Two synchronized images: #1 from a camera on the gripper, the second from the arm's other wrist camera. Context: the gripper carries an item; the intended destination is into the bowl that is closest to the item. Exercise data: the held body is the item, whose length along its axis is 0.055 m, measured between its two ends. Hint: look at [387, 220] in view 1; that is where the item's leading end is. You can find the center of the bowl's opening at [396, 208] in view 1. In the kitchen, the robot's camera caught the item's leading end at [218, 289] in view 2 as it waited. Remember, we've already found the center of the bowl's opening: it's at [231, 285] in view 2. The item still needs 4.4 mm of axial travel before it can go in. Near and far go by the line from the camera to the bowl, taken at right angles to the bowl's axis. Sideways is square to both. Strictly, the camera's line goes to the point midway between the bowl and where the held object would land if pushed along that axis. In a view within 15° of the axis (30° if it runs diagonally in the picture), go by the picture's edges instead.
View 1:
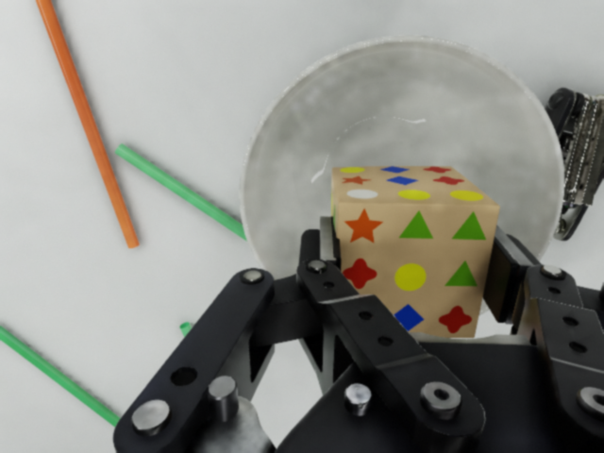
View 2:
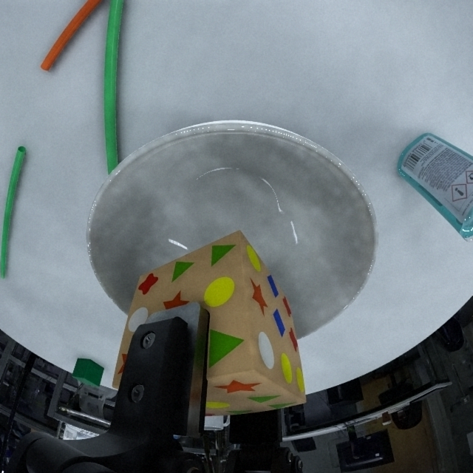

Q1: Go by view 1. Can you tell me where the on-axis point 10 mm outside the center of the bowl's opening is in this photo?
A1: [400, 216]
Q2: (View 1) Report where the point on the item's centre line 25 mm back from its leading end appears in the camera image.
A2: [396, 241]
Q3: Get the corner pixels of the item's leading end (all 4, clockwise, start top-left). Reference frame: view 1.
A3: [331, 165], [451, 165], [438, 271], [330, 270]
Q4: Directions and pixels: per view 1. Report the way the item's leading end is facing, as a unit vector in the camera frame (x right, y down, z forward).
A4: [0.05, -0.37, 0.93]
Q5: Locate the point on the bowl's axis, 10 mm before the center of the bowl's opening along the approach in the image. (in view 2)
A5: [230, 301]
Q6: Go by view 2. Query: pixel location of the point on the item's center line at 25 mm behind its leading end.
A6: [216, 335]
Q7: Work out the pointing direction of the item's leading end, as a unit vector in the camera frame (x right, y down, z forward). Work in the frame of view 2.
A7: [-0.03, -0.61, 0.79]
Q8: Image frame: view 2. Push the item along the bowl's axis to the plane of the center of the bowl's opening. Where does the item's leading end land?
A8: [218, 282]
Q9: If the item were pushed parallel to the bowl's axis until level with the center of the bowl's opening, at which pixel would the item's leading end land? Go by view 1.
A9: [386, 217]
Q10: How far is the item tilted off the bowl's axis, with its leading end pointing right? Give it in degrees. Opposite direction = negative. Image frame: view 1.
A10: -0.9
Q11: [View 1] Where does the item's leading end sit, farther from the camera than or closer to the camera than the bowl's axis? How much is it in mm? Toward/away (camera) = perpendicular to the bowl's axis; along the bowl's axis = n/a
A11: 2.2 mm farther
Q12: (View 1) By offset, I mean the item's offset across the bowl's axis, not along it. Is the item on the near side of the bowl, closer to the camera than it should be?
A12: No
